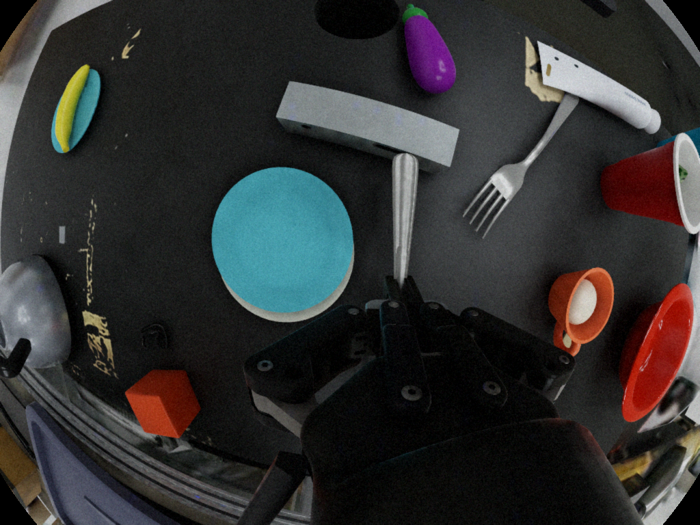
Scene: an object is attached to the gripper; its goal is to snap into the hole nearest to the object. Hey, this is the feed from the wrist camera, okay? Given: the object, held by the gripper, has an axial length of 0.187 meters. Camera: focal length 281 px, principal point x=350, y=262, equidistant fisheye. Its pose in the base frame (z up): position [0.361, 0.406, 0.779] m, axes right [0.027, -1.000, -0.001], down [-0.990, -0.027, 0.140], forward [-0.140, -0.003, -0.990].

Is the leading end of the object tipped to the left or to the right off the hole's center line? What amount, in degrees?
Left, 14°
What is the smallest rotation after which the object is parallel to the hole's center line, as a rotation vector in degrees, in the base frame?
[-1, -2, -13]
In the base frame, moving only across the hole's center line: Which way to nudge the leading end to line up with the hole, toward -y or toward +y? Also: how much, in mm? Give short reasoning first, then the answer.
Move to the right ≈ -9.3 mm, along [-0.26, -0.96, 0.09]
Move further from the camera ≈ 8.8 mm, along [-0.02, -0.09, -1.00]
y: -9.3 × -0.96 + 8.8 × -0.09 = 8.1 mm
Final answer: +y, 8.1 mm
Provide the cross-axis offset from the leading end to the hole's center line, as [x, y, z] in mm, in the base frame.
[2.2, 8.2, -9.6]
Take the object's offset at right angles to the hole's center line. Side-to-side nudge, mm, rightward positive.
-9.3 mm
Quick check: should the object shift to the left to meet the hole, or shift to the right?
It should shift to the left.
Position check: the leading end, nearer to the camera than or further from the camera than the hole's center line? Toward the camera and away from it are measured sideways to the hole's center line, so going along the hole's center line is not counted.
Nearer
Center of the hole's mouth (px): x=391, y=150
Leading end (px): x=405, y=153
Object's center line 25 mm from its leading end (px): x=404, y=194
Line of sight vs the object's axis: 73°
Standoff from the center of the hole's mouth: 2.0 mm
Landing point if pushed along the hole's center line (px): x=406, y=150
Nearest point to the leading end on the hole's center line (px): x=390, y=152
